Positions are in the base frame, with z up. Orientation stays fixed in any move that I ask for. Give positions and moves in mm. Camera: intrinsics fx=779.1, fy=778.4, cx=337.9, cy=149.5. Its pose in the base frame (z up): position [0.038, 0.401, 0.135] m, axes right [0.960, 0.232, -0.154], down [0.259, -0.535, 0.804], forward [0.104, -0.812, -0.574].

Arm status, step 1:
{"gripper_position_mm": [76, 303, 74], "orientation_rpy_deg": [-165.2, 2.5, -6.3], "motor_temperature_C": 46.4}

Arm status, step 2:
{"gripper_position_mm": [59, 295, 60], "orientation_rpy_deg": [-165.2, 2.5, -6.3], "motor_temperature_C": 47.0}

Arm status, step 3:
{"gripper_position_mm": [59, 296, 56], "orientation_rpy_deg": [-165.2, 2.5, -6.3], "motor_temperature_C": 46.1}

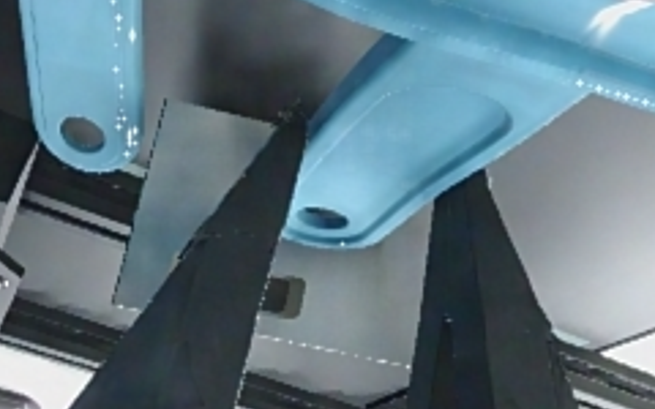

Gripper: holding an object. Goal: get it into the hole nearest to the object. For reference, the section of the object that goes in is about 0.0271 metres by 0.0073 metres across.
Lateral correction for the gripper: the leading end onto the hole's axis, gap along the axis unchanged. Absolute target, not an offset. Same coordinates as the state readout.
[48, 290, 70]
